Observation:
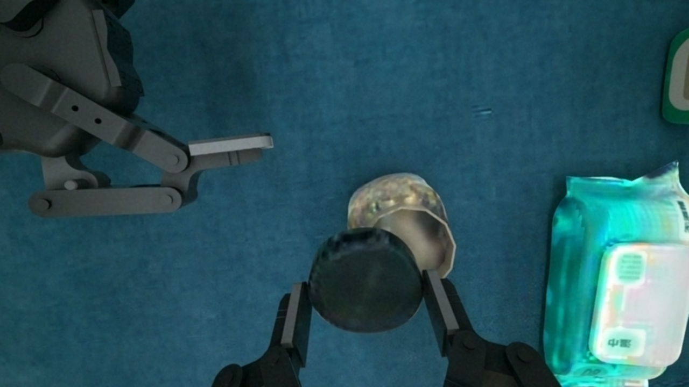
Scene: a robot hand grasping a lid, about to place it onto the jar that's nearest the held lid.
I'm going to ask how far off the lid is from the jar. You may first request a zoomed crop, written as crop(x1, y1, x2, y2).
crop(200, 57, 530, 387)
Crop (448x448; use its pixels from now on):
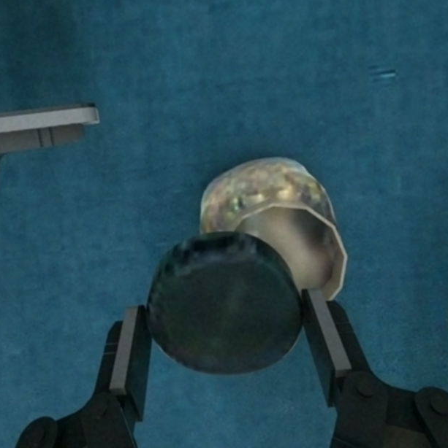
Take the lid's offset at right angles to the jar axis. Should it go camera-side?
Yes.
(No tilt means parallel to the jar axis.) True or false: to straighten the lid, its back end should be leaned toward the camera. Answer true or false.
true
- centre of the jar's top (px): (281, 265)
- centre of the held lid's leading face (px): (223, 296)
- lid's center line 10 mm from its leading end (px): (225, 312)
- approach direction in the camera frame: [0.05, -0.16, 0.99]
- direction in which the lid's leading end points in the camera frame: [0.01, -0.42, 0.91]
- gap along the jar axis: 1.6 cm
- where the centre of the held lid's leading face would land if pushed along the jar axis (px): (222, 281)
